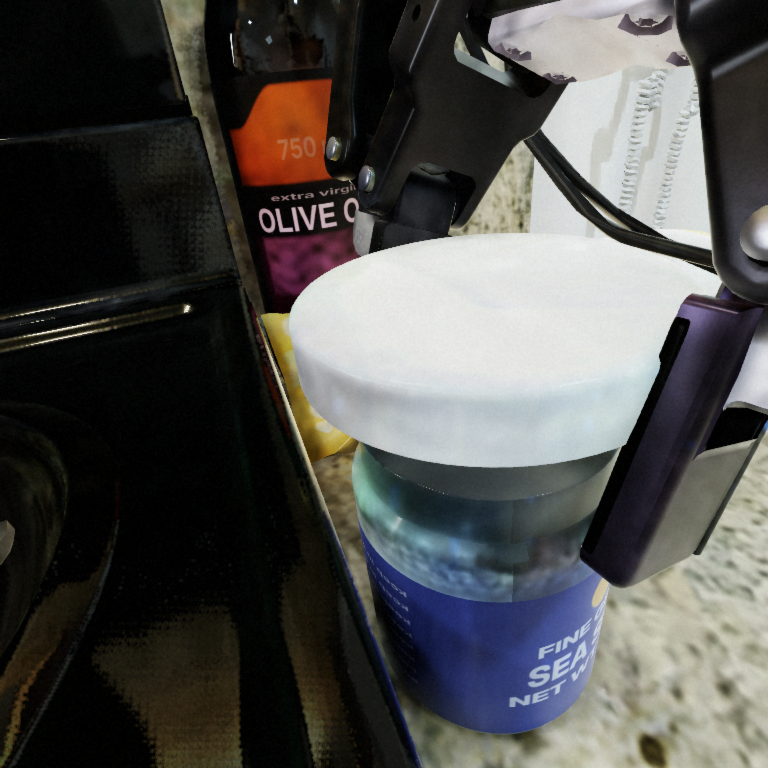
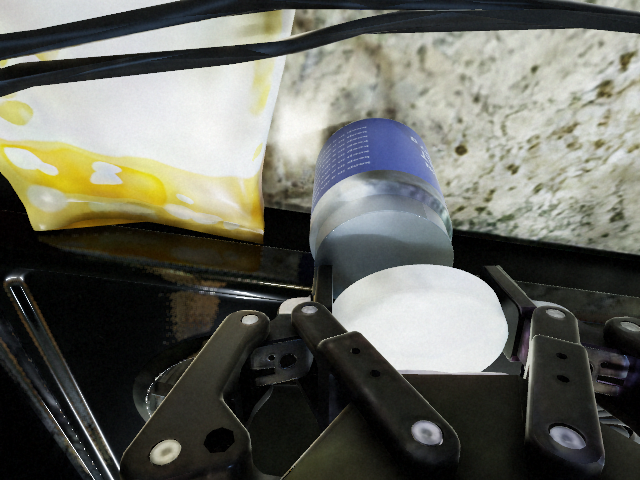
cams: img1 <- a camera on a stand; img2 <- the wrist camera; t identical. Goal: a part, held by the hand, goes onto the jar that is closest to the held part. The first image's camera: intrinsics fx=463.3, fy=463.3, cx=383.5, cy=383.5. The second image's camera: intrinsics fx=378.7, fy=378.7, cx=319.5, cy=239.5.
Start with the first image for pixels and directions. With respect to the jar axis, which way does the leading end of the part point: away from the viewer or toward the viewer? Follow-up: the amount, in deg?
away, 1°
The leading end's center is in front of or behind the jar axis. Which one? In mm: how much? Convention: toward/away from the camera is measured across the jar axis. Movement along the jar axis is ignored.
in front, 13.3 mm
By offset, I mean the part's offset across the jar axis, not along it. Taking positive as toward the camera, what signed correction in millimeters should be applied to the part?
-13.3 mm
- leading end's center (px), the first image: (481, 343)
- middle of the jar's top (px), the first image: (482, 403)
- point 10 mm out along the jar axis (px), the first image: (482, 365)
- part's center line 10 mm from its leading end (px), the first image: (481, 290)
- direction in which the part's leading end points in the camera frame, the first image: [0.11, 0.85, 0.52]
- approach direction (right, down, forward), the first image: [0.09, 0.85, 0.51]
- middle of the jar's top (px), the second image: (383, 267)
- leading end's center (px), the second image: (411, 323)
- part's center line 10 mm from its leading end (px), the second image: (415, 345)
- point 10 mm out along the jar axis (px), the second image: (385, 285)
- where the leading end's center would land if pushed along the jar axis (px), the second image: (403, 282)
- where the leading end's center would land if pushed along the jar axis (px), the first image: (480, 439)
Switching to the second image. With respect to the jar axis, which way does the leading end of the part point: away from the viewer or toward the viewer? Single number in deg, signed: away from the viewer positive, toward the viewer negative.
-1
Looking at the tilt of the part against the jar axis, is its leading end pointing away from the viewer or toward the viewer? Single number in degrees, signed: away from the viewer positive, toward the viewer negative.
-1
